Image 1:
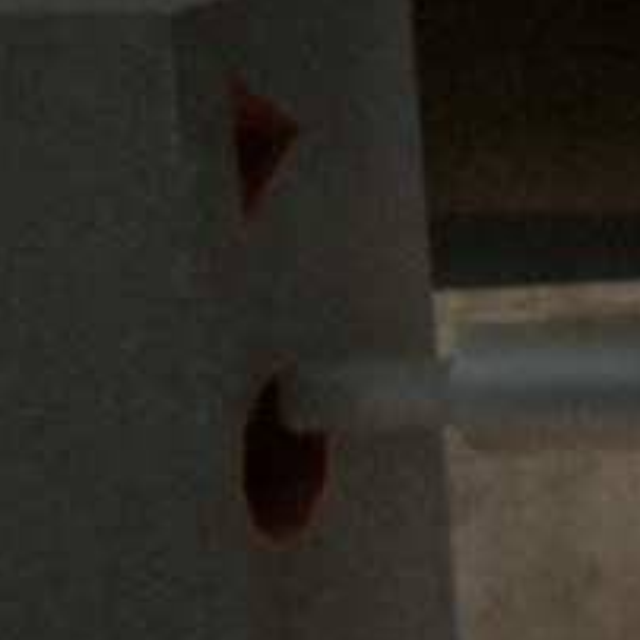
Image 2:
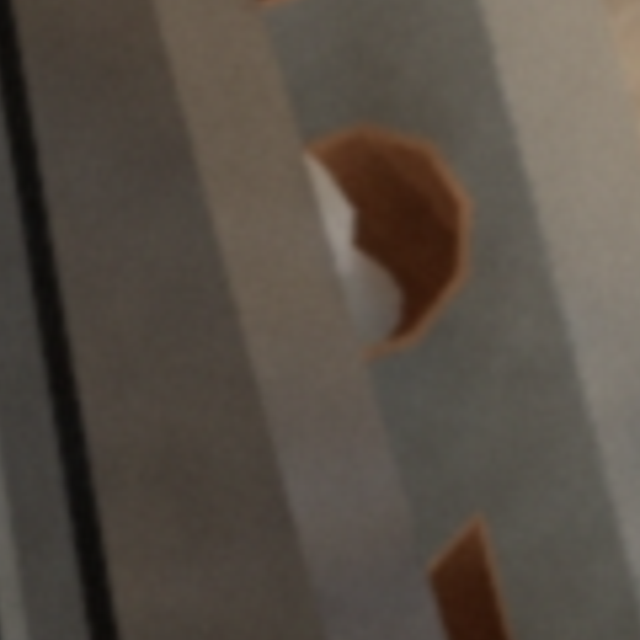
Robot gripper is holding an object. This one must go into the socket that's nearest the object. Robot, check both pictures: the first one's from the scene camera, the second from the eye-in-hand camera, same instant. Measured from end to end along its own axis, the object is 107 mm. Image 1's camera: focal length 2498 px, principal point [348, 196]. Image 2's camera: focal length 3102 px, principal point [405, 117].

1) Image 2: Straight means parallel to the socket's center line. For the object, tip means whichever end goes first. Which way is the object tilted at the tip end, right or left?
Left
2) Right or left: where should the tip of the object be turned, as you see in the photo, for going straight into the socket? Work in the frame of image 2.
right
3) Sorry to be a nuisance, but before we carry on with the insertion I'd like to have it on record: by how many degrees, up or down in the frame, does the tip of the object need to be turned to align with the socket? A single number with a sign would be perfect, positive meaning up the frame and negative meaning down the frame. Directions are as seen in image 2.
-6°
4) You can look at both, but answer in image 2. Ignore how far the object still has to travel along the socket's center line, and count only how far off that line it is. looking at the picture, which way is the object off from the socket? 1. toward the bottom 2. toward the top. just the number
1
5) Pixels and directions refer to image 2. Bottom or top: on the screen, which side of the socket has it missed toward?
bottom
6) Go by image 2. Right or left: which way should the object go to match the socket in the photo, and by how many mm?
Left, 0.9 mm
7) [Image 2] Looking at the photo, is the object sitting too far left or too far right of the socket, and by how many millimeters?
Too far right, 0.9 mm
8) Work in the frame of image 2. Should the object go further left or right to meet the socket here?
left
